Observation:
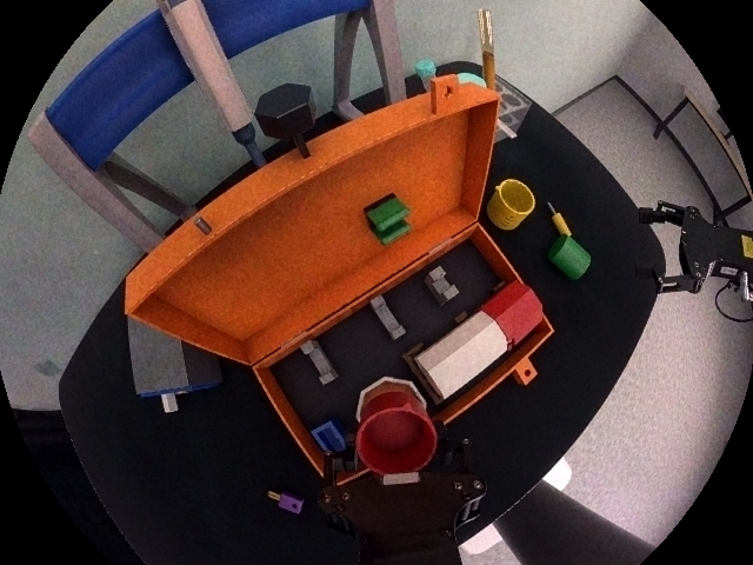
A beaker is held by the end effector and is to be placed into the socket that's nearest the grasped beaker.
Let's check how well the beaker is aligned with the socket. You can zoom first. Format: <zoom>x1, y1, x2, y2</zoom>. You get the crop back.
<zoom>330, 340, 450, 460</zoom>
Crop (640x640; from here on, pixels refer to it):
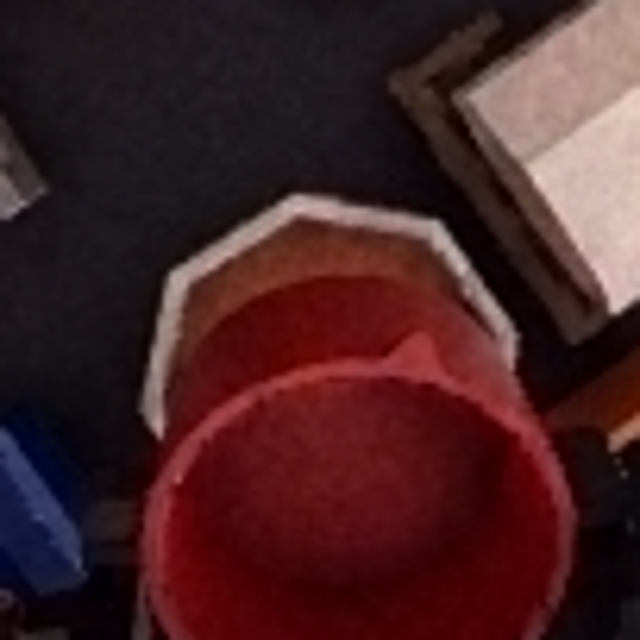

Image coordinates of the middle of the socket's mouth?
x=330, y=378

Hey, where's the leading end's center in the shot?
x=345, y=439

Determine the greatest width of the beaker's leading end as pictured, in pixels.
358 px

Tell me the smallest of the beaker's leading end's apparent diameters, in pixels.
315 px

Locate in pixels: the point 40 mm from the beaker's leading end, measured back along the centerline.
x=358, y=548

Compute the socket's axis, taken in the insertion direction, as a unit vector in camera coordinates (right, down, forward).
[0.02, 0.25, 0.97]

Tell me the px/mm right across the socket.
5.4

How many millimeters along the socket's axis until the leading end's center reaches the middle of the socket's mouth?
Hard to tell from nearly end-on: probably 24 to 52 mm. A look from the side would settle it.

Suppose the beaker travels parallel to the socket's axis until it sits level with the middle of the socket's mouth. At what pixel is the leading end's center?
x=334, y=380

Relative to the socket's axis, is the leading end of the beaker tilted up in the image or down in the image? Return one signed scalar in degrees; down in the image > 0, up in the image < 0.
-6.4

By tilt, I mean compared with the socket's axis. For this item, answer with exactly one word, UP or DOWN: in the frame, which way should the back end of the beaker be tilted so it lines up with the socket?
UP

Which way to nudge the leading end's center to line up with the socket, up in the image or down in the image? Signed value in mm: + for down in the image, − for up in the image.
-0.5
